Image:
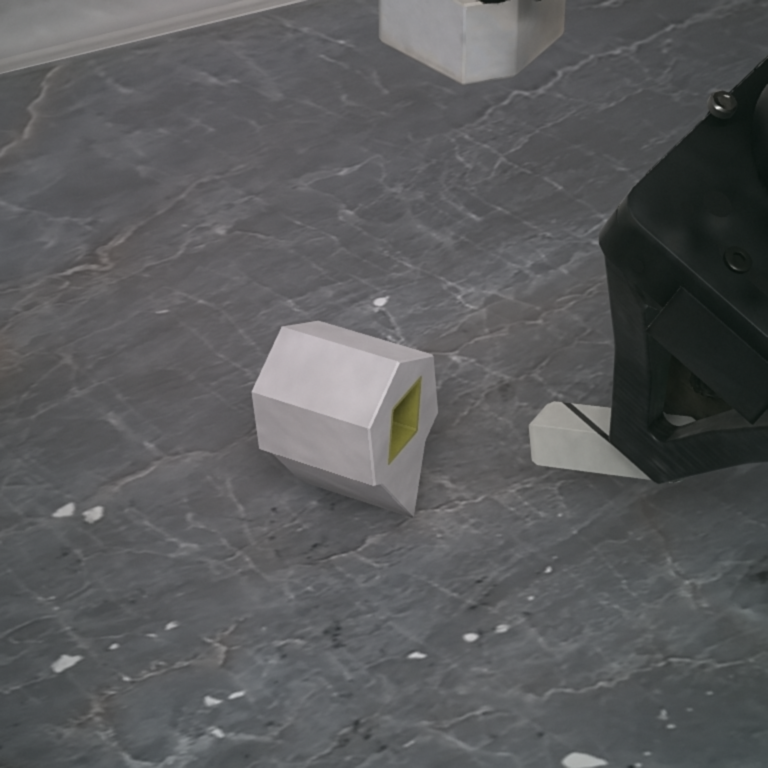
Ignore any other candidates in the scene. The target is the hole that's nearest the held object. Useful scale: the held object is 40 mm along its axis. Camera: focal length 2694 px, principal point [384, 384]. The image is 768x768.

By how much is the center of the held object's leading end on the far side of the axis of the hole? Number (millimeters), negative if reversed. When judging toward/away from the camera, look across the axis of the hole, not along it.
0.9
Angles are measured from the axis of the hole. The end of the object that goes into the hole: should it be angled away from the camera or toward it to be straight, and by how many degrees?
Toward the camera, 10°
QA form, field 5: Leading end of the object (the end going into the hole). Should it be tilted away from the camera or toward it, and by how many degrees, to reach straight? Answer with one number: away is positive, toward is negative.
-10°
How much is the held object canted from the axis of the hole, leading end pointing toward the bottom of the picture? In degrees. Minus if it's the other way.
9
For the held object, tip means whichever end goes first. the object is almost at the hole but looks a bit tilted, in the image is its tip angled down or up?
its tip is angled down.
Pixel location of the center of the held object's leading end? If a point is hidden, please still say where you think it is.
[538, 432]
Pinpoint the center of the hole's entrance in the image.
[404, 420]
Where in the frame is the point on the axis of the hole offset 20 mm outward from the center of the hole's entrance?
[479, 443]
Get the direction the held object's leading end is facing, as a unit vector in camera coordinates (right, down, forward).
[-0.81, -0.09, 0.58]
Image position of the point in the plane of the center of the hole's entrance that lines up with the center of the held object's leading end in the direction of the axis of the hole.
[414, 394]
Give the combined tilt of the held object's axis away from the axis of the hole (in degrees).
13 degrees
